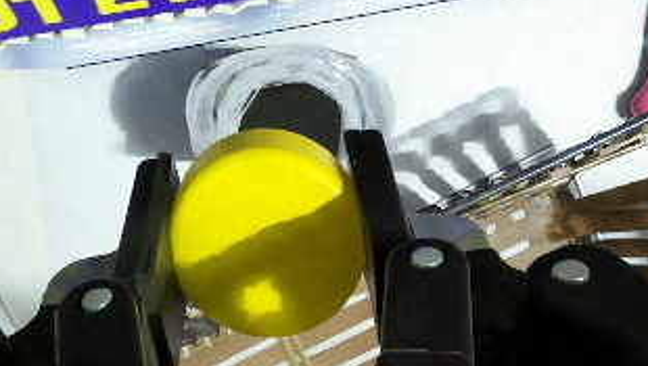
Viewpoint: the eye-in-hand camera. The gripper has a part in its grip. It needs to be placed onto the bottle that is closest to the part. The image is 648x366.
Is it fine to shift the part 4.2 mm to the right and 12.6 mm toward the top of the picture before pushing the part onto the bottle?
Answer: Not yet. Tilt the part's tail end 7° toward the top of the picture, pivoting on its leading end. Then make that move, and push it straight on.
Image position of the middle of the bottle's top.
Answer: (292, 140)
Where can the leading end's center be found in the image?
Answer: (268, 219)
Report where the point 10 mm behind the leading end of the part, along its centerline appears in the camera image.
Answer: (266, 235)
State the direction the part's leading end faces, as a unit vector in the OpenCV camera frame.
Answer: [0.03, -0.23, 0.97]
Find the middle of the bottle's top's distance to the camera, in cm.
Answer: 18.7 cm
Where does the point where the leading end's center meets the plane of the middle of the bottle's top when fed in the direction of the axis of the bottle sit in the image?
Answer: (273, 196)
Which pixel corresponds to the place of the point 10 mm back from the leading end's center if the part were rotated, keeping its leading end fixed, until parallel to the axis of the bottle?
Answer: (266, 229)
